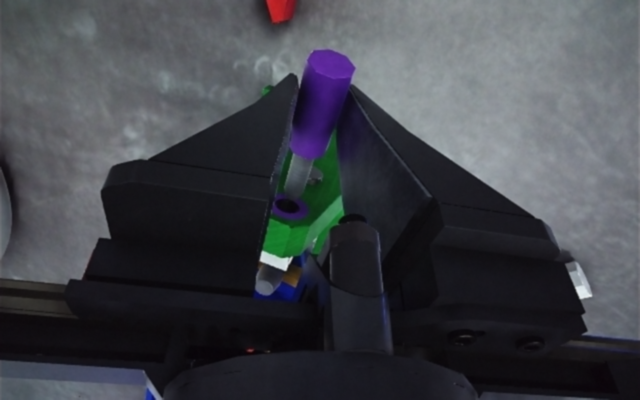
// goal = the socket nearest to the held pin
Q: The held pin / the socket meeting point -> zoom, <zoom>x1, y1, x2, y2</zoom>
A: <zoom>240, 120, 340, 220</zoom>
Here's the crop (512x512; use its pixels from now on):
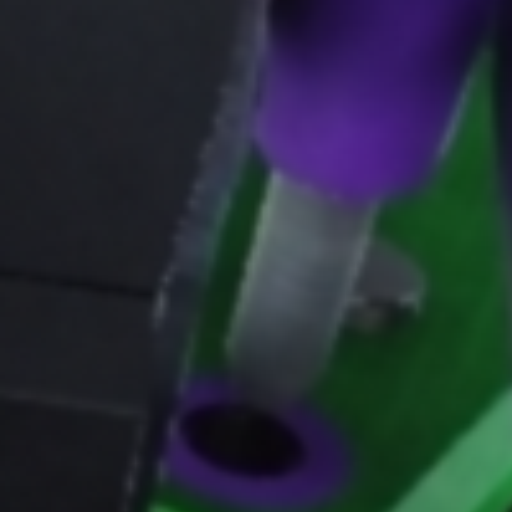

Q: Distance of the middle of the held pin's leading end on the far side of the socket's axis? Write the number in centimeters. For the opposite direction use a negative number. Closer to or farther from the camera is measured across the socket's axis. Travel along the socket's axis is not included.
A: 0.37

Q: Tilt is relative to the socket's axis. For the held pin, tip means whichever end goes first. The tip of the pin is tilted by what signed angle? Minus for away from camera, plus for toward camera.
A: -20°

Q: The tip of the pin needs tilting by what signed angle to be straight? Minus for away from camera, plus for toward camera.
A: +20°
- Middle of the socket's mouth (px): [242, 441]
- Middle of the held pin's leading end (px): [267, 385]
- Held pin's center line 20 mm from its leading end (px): [318, 216]
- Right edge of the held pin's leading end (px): [306, 397]
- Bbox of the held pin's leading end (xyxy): [226, 353, 307, 418]
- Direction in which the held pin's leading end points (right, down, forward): [-0.24, 0.61, 0.76]
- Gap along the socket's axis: 0.34 cm
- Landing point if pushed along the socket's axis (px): [257, 420]
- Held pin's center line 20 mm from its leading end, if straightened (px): [328, 164]
